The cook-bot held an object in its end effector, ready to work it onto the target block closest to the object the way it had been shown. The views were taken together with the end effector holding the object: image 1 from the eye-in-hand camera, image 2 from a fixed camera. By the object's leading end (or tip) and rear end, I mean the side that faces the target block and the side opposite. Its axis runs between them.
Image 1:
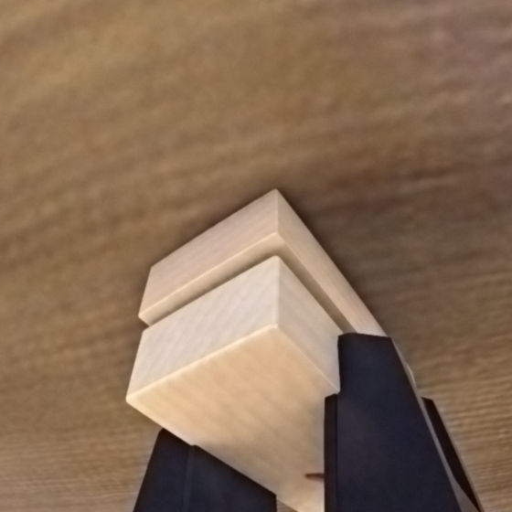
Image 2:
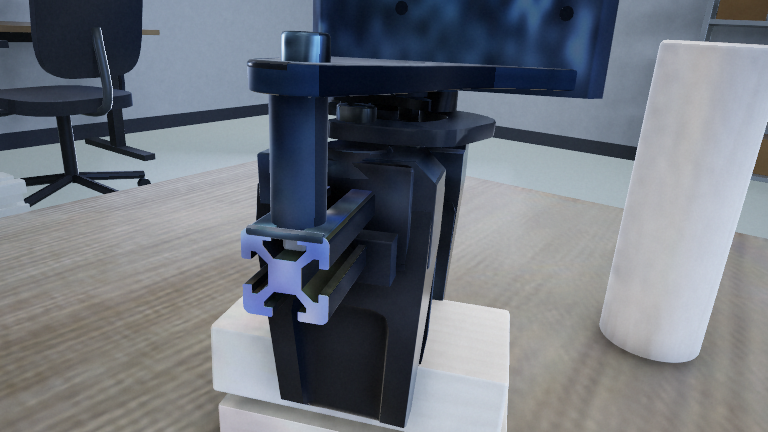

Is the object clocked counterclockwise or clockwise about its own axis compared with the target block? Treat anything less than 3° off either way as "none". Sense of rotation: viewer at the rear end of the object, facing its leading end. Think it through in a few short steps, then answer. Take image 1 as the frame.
Across its leading end, its midline runs from (245, 412) to (369, 361)
Matched to the target block, that would run from (244, 412) to (369, 361)
So it's rolled about 0°
=> none
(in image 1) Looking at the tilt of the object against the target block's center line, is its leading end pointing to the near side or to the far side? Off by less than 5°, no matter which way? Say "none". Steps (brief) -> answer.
Leading end at (303, 388)
10 mm back along its center line: (304, 431)
If it were straight, that would be at (306, 431)
The difference has a component of 0.1 px to the far side
At about 2.97 px/mm, that's 0.1 / 2.97 = 0.0 mm
Its rear end leans asin(0.0 / 10) = 0° that way
=> none
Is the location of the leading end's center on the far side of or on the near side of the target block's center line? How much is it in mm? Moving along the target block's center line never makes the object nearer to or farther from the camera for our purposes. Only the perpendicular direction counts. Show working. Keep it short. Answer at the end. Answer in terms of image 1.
Image 1: leading end at (303, 388), target block at (300, 375)
Image 2: leading end at (364, 378), target block at (371, 389)
Let g be the gap along the axis, d the offset away from image 1's camera, and s the offset to the right in image 1
s ≈ 0.4 mm
In image 1 it looks 2.7 mm out along the axis: 0.77 g + 0.64 d = 2.7
In image 2 it looks -1.6 mm across the axis (right is positive): -0.73 d - 0.68 s = -1.6
Solving: g = 2.0 mm, d = 1.8 mm
=> 1.8 mm to the far side
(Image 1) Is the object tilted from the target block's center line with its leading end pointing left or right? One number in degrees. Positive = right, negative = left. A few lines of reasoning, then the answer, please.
Leading end at (303, 388)
10 mm back along its center line: (304, 431)
If it were straight, that would be at (306, 431)
The difference has a component of 1.4 px left
At about 5.45 px/mm, that's 1.4 / 5.45 = 0.3 mm
Its rear end leans asin(0.3 / 10) = 2° that way, so its leading end points right
=> 2
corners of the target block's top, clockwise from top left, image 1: (135, 318), (277, 231), (426, 418), (314, 459)
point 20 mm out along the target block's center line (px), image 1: (305, 464)
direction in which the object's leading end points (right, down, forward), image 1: [-0.01, -0.76, 0.65]
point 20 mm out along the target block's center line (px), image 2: (375, 310)
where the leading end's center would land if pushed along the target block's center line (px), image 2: (364, 385)
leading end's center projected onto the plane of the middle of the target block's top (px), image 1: (302, 381)
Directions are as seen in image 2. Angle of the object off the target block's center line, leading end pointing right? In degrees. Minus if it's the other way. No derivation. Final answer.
-1
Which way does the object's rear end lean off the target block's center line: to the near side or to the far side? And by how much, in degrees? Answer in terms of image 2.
1° to the far side
